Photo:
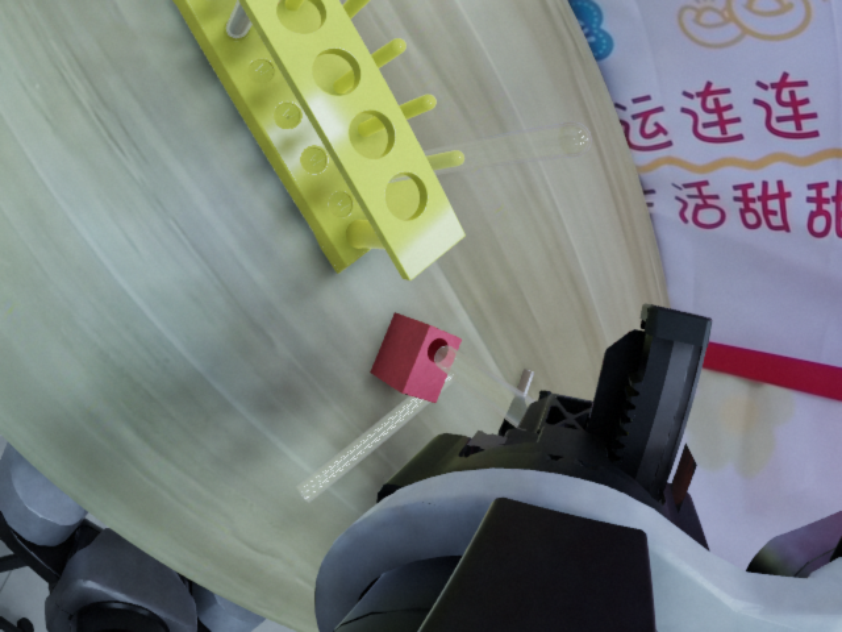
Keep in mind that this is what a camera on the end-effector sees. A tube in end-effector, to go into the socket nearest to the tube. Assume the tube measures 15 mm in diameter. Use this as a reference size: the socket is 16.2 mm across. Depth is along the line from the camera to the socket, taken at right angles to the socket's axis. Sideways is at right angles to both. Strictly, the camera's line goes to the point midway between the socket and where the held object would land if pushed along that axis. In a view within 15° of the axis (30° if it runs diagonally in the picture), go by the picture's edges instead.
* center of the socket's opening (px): (438,350)
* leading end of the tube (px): (445,357)
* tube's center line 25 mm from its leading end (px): (461,368)
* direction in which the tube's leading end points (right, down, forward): [-0.31, -0.17, 0.94]
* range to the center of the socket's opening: 27.2 cm
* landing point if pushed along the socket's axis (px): (435,353)
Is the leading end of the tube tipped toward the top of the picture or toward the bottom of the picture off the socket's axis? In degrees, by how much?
5° up
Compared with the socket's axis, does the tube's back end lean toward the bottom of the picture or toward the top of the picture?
down
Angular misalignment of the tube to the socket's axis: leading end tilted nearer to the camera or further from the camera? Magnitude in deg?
14° further
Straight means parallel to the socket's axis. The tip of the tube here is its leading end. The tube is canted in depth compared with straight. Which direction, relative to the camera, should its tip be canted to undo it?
Toward the camera
